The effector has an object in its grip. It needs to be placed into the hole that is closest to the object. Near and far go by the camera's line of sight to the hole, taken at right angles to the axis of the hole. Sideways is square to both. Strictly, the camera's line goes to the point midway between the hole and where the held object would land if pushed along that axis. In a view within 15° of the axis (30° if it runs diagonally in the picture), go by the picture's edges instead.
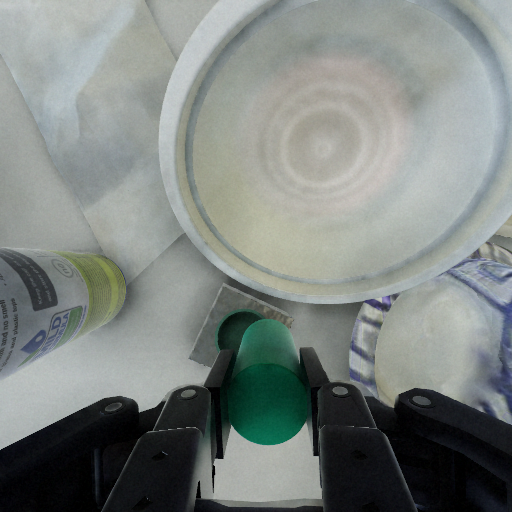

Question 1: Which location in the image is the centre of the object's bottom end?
[267, 344]

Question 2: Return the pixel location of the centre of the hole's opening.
[243, 337]

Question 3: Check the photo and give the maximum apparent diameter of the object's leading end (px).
52

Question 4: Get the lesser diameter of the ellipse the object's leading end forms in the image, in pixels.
51

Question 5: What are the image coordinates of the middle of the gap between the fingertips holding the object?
[267, 370]

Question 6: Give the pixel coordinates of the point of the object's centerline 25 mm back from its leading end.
[267, 363]

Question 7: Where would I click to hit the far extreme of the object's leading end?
[277, 368]

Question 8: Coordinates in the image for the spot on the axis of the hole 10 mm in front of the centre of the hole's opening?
[245, 342]

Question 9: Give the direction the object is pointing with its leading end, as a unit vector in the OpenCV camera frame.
[0.05, -0.03, 1.00]

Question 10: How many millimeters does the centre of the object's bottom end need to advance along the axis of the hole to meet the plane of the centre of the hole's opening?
11.8 mm

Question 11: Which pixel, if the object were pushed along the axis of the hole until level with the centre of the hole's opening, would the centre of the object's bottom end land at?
[264, 338]

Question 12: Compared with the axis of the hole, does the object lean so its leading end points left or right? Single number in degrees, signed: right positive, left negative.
10

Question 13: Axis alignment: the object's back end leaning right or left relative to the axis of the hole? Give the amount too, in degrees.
10° left

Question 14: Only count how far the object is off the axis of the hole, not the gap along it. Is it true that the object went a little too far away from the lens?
Yes

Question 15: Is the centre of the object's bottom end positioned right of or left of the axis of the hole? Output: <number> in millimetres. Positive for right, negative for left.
11.4
